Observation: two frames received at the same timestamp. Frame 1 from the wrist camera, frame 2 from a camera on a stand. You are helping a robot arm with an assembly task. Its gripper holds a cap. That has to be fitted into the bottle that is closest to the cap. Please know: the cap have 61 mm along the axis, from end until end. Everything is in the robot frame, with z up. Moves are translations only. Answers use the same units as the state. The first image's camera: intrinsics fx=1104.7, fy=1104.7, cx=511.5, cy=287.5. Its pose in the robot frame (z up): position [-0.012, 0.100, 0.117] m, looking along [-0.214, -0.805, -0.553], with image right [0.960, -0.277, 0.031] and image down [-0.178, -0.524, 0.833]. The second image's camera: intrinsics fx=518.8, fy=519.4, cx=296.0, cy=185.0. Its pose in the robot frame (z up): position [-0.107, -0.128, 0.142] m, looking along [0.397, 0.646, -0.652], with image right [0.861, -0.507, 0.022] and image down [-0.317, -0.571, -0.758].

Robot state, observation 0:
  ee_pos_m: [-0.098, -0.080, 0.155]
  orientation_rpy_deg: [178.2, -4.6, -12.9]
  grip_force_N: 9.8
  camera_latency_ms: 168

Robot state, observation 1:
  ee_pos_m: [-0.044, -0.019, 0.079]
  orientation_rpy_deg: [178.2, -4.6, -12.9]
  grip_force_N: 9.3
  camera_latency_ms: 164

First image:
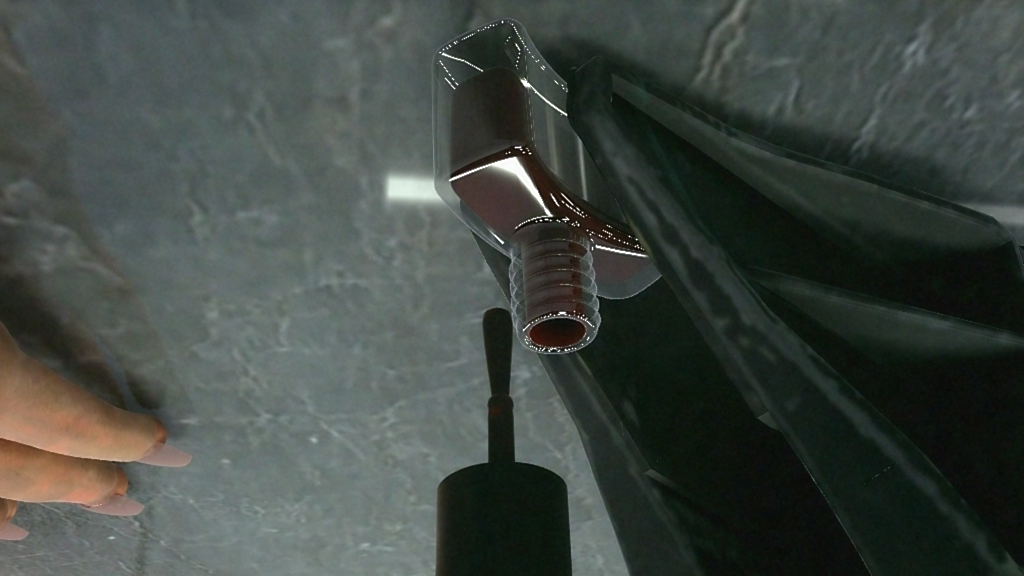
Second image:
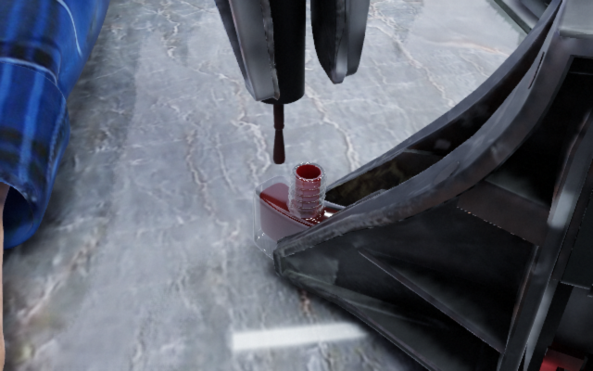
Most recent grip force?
9.3 N
